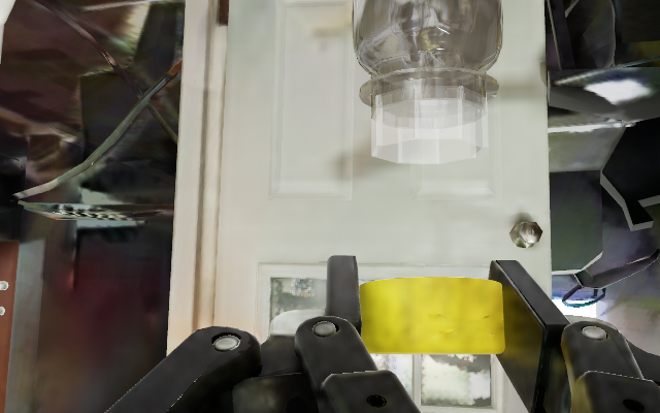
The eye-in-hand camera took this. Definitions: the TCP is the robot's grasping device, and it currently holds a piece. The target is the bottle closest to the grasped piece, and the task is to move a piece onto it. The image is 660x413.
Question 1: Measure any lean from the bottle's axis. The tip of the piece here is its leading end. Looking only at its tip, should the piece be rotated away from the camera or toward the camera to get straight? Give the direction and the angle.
Toward the camera, 5°
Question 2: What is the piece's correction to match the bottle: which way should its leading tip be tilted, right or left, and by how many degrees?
Right, 2 degrees
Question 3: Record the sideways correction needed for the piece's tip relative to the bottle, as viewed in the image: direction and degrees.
Right, 2°
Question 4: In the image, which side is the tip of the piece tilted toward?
Left
